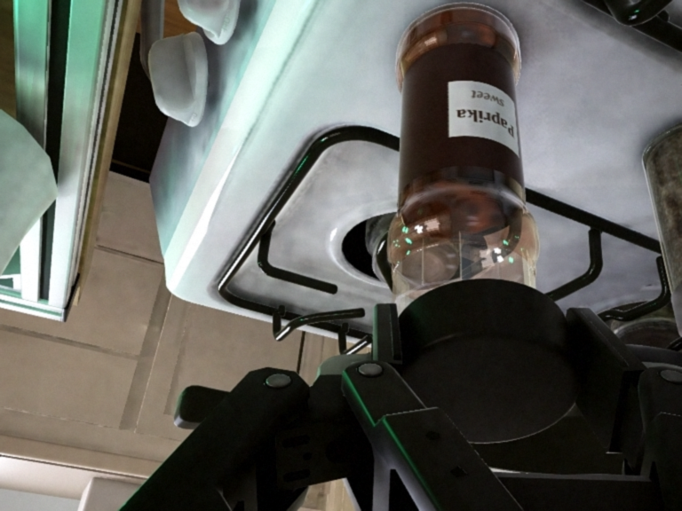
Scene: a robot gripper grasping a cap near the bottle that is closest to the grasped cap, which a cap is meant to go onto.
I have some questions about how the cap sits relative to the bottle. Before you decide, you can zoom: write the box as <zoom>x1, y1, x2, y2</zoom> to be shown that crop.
<zoom>330, 130, 670, 470</zoom>
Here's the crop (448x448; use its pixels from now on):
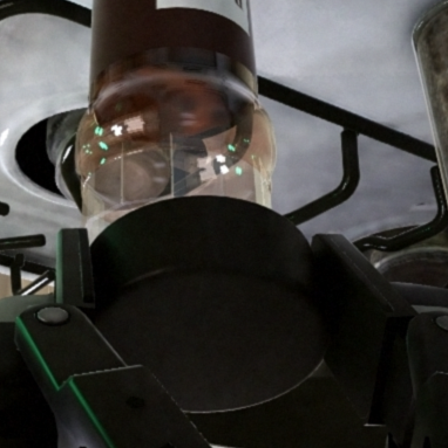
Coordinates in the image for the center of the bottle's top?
[174, 239]
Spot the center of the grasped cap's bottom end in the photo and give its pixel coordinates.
[194, 276]
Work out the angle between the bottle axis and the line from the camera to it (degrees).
65
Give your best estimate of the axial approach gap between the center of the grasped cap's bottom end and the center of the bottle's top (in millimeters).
11
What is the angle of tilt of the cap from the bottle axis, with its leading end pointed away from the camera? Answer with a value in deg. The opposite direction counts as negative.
18
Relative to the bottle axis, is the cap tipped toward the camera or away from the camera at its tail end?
Toward
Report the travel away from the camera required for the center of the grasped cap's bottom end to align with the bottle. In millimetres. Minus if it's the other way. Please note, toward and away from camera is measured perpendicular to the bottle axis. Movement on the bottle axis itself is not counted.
5
